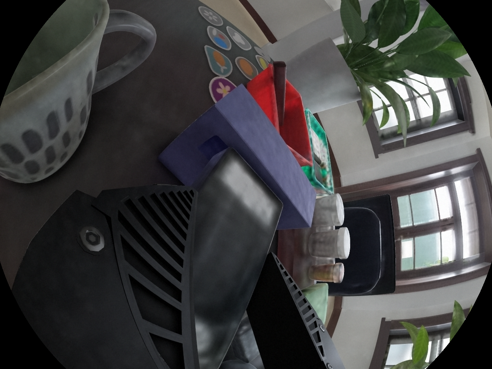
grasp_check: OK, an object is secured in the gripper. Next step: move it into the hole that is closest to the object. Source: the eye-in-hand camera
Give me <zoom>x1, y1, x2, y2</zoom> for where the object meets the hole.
<zoom>130, 90, 360, 320</zoom>
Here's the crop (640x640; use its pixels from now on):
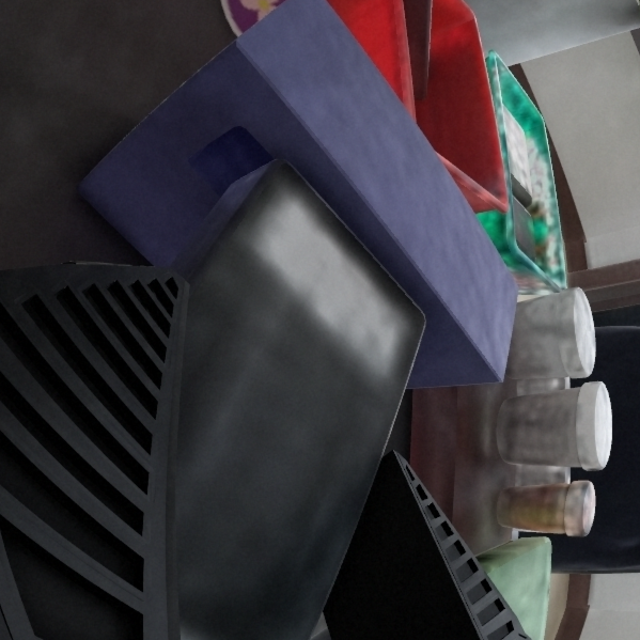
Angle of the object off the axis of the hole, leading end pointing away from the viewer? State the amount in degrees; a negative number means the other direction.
1
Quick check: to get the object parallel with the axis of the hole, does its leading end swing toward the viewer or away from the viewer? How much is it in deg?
1° toward
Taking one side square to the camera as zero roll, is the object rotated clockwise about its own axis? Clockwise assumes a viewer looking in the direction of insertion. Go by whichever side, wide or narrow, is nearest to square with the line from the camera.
yes
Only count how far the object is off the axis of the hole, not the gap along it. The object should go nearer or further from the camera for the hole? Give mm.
Further, 3.4 mm.
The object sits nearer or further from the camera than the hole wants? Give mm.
Nearer, 3.4 mm.
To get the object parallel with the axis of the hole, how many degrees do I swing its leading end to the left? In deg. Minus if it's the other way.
0
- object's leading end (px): (337, 250)
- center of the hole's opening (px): (299, 234)
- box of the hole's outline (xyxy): [189, 128, 399, 316]
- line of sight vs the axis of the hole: 52°
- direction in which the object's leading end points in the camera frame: [0.36, -0.71, 0.60]
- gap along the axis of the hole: 1.8 mm
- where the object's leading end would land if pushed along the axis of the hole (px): (339, 244)
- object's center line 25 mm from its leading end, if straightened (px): (294, 339)
